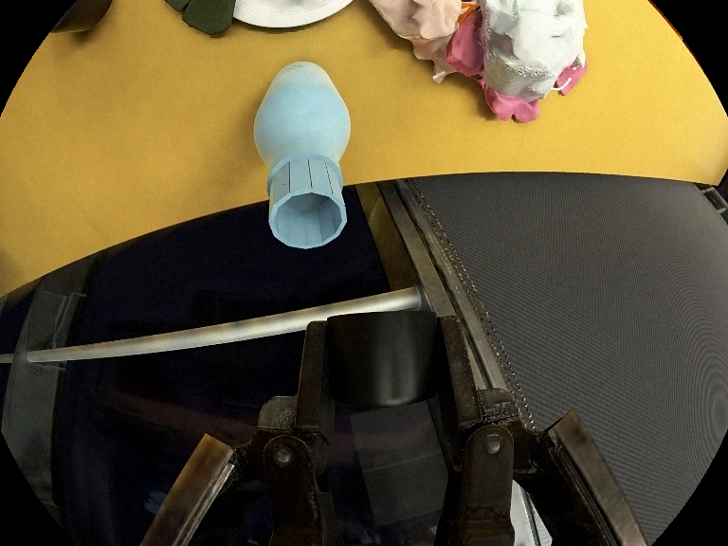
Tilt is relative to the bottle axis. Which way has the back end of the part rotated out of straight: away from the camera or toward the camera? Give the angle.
Away from the camera, 23°
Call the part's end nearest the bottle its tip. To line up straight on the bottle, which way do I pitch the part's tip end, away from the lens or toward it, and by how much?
Away from the lens, 23°
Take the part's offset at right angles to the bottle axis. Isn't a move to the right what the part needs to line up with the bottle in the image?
No
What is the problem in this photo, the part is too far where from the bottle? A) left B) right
B
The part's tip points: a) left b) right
b
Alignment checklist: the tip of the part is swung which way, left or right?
right
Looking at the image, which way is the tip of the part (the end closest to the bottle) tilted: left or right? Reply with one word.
right
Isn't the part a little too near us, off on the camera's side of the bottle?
No
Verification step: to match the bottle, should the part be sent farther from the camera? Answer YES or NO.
NO
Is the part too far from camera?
Yes
